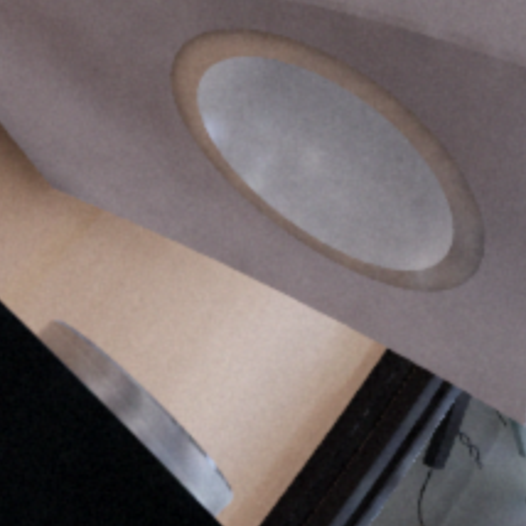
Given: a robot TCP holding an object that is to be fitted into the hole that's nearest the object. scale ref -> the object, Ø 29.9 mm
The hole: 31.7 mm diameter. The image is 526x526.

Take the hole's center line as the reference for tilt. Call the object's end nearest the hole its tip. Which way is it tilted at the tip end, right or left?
right
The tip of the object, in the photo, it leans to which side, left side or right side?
right
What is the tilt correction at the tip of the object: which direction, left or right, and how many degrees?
Left, 7°
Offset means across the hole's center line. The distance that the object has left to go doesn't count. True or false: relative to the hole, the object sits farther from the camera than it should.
True
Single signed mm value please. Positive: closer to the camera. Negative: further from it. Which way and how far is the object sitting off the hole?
-15.8
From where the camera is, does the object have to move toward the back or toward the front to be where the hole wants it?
front
